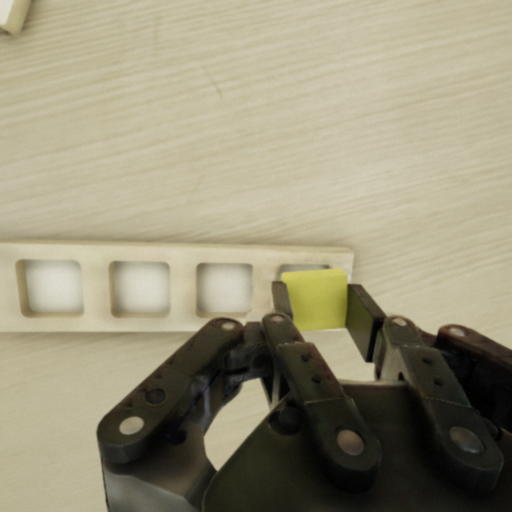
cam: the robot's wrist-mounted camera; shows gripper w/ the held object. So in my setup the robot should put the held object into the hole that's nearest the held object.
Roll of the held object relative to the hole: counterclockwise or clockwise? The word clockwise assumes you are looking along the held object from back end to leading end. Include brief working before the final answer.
Across its leading end, its midline runs from (282, 298) to (341, 293)
Matched to the hole, that would run from (282, 295) to (341, 297)
So it's rolled about 7° counterclockwise
Answer: Counterclockwise
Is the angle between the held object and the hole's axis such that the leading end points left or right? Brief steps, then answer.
Leading end at (312, 296)
10 mm back along its center line: (315, 303)
If it were straight, that would be at (317, 303)
The difference has a component of 1.4 px left
At about 1.95 px/mm, that's 1.4 / 1.95 = 0.7 mm
Its back end leans asin(0.7 / 10) = 4° that way, so its leading end points right
Answer: Right
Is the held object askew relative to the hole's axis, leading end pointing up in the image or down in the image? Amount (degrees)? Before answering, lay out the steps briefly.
Leading end at (312, 296)
10 mm back along its center line: (315, 303)
If it were straight, that would be at (317, 303)
The difference has a component of 0.5 px down in the image
At about 1.88 px/mm, that's 0.5 / 1.88 = 0.3 mm
Its back end leans asin(0.3 / 10) = 2° that way, so its leading end points up in the image
Answer: 2 degrees up
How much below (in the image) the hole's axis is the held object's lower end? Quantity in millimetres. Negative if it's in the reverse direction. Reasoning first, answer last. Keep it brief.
Leading end at (312, 296), hole at (304, 291)
Gap along the axis ≈ 32.5 mm
Pushed straight in, it lands at (298, 278)
Its miss has a component of 13.6 px up in the image
Scale that way ≈ 1.51 px/mm
Offset = 13.6 / 1.51 = 9.0 mm
Answer: -9.0
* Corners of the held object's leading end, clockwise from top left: (280, 272), (341, 267), (341, 319), (283, 323)
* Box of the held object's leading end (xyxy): [280, 267, 341, 323]
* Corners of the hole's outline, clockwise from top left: (278, 263), (334, 264), (329, 318), (275, 318)
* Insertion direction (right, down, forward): [-0.10, -0.23, 0.97]
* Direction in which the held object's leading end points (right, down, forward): [-0.03, -0.25, 0.97]
